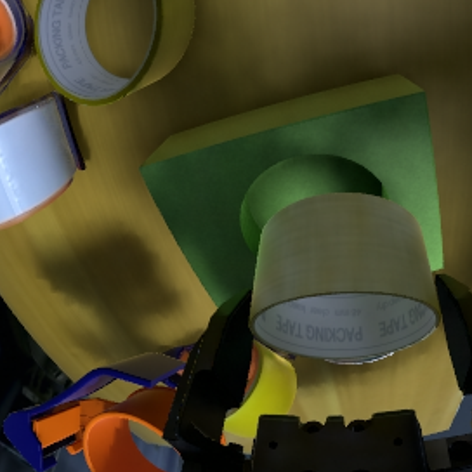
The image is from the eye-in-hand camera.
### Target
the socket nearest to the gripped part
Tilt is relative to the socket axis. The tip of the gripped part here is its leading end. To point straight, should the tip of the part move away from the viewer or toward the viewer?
away
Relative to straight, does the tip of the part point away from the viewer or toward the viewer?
toward
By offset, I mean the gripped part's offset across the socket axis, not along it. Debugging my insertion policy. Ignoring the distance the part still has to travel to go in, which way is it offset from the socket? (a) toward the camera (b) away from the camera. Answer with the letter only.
b
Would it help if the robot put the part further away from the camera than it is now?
No
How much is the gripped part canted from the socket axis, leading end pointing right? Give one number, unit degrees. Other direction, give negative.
5
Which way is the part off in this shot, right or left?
It's off to the right.
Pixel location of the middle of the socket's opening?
(317, 225)
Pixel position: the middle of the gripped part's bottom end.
(341, 248)
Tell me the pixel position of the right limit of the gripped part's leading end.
(421, 243)
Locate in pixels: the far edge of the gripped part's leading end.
(346, 287)
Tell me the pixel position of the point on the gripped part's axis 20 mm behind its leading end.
(343, 283)
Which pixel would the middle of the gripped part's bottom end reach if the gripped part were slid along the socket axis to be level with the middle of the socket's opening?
(338, 228)
